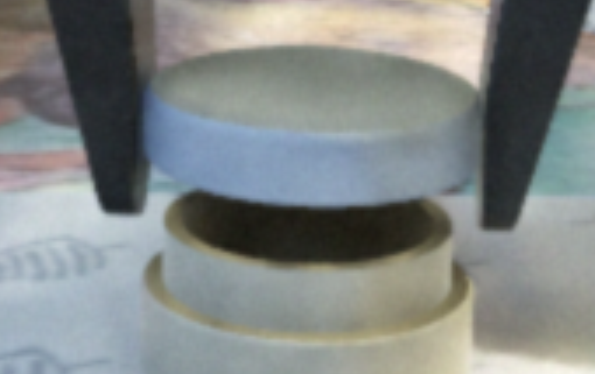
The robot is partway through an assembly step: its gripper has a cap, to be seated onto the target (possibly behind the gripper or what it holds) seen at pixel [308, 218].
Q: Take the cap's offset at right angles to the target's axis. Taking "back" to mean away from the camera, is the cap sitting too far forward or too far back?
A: too far back

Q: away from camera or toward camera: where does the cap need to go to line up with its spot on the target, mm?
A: toward camera, 2.9 mm
